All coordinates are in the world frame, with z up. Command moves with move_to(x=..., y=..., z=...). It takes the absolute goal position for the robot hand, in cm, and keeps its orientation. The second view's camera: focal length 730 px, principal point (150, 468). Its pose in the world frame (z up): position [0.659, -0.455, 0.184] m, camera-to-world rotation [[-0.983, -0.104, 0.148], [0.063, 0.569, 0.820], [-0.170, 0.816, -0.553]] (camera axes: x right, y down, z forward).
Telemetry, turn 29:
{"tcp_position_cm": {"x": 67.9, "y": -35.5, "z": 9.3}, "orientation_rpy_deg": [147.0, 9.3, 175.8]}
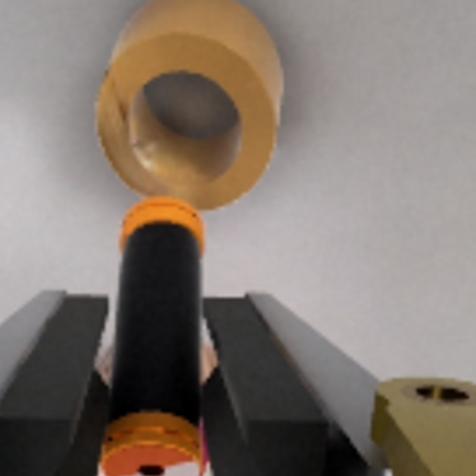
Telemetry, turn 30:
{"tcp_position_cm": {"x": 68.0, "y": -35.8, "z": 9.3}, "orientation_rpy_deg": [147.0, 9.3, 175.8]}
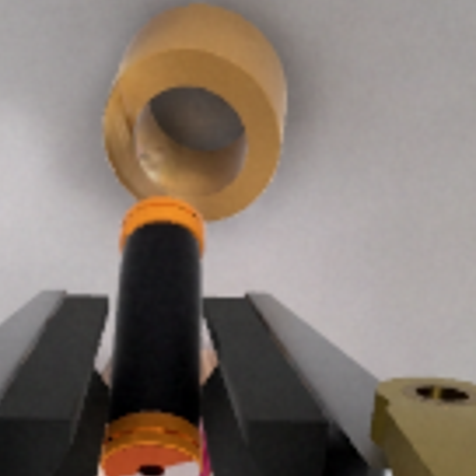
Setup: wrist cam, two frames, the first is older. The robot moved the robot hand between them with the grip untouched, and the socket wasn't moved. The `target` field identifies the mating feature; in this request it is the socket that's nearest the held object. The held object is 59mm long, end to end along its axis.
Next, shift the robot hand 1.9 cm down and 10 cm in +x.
move_to(x=78.0, y=-35.8, z=7.4)
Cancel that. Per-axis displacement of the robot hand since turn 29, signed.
{"x": 0.1, "y": -0.3, "z": 0.0}
